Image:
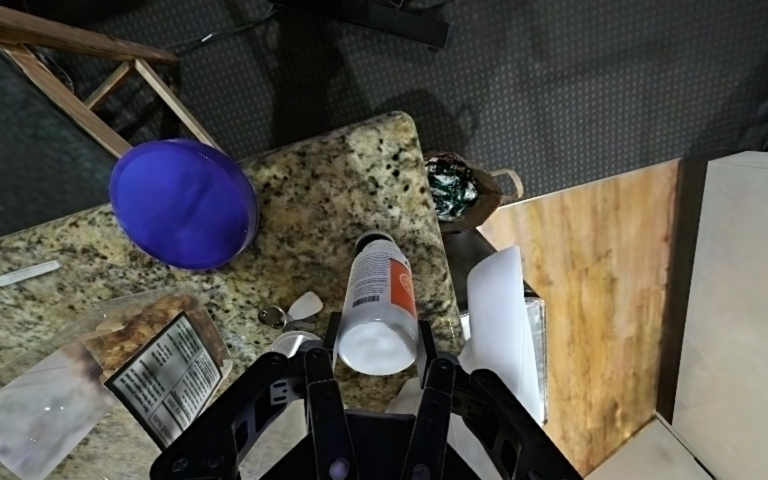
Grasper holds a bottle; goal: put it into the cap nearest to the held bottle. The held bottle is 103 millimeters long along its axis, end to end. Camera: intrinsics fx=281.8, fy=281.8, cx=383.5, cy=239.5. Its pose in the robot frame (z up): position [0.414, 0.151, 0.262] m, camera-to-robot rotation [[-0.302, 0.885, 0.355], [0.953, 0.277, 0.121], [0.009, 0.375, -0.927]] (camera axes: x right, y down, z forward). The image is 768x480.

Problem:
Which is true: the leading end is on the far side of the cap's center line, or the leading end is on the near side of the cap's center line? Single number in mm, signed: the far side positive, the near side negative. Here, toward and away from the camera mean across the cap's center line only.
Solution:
0.5
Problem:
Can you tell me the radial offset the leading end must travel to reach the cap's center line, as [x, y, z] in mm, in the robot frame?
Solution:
[1.1, -5.6, 0.0]
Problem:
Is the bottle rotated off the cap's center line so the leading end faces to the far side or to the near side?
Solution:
near side
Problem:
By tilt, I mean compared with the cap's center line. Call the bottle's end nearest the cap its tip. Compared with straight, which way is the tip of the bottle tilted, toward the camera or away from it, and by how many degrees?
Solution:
Toward the camera, 7°
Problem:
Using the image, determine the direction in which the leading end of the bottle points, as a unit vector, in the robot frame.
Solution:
[-0.12, -0.02, -0.99]
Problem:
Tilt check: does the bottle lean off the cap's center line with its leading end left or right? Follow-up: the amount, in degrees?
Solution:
right, 1°
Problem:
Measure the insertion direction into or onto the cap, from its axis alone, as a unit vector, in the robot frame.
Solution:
[0.00, 0.00, -1.00]
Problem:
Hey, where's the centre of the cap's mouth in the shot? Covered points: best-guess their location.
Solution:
(375,254)
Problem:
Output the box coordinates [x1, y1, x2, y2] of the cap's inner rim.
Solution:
[355, 235, 395, 271]
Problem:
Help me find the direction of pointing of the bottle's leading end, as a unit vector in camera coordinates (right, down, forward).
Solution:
[0.01, -0.49, 0.87]
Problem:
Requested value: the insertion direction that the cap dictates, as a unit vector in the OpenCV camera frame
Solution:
[-0.01, -0.37, 0.93]
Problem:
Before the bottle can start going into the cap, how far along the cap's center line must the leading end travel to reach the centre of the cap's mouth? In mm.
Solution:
5.3 mm
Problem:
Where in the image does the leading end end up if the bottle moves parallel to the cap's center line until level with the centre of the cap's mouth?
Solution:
(381,254)
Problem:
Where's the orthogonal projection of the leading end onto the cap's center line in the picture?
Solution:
(375,256)
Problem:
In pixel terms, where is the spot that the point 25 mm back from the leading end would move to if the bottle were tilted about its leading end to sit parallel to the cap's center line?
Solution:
(381,269)
